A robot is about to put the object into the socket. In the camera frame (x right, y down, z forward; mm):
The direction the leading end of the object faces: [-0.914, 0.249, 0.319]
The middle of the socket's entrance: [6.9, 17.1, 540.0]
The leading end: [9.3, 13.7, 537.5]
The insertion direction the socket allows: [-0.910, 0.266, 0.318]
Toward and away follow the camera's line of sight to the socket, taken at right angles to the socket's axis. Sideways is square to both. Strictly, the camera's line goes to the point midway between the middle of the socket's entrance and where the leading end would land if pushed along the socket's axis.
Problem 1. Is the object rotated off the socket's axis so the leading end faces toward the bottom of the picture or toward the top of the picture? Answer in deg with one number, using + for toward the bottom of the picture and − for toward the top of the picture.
-1
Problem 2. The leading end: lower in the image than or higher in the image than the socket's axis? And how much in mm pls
Higher, 2 mm
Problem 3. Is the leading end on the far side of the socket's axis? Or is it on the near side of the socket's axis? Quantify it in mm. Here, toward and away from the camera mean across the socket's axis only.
Near side, 1 mm
